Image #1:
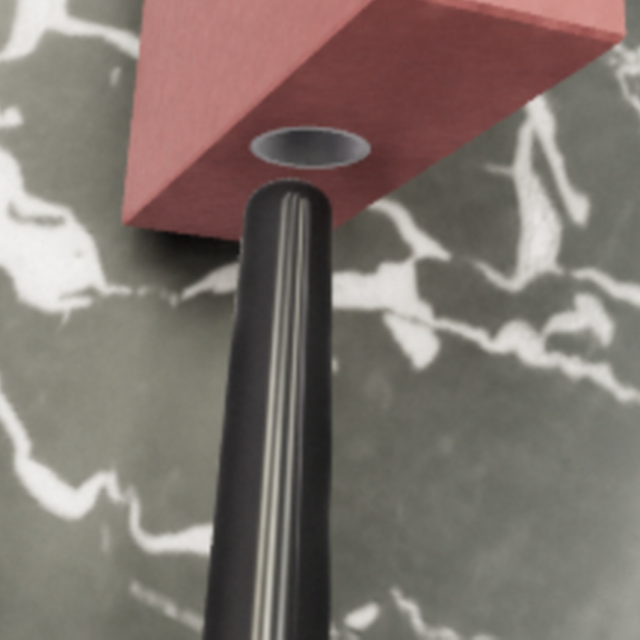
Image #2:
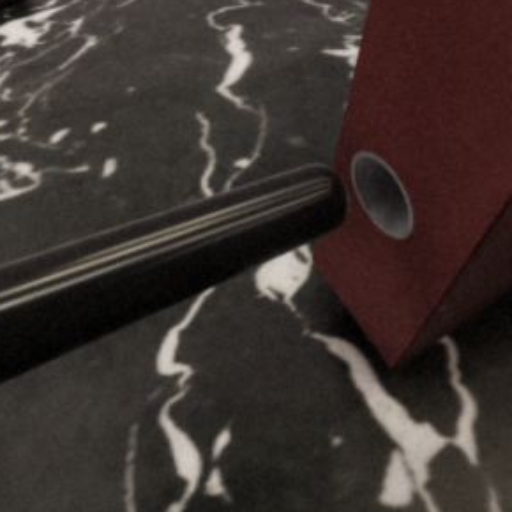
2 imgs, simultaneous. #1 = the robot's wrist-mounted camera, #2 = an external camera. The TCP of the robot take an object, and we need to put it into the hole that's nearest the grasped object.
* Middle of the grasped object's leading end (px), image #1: (290, 183)
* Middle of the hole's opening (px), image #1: (310, 148)
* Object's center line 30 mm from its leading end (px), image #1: (275, 487)
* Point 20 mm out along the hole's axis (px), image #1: (303, 340)
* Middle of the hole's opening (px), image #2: (380, 195)
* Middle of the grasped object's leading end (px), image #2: (340, 190)
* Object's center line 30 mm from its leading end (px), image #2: (112, 280)
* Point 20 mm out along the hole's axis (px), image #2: (248, 267)
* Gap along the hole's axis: 5 mm
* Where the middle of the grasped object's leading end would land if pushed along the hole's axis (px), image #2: (369, 174)
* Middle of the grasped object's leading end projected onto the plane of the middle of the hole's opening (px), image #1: (292, 140)

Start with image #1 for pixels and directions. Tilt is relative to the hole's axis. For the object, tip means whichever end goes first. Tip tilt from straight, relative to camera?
7° away from the camera.

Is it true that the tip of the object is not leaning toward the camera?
Yes

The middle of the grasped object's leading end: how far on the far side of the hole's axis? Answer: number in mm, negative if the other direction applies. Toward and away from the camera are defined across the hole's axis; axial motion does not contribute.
-2

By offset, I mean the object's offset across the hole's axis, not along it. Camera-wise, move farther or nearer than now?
Farther

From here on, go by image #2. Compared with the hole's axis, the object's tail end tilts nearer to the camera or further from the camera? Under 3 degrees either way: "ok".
Nearer

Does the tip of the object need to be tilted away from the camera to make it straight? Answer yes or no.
no
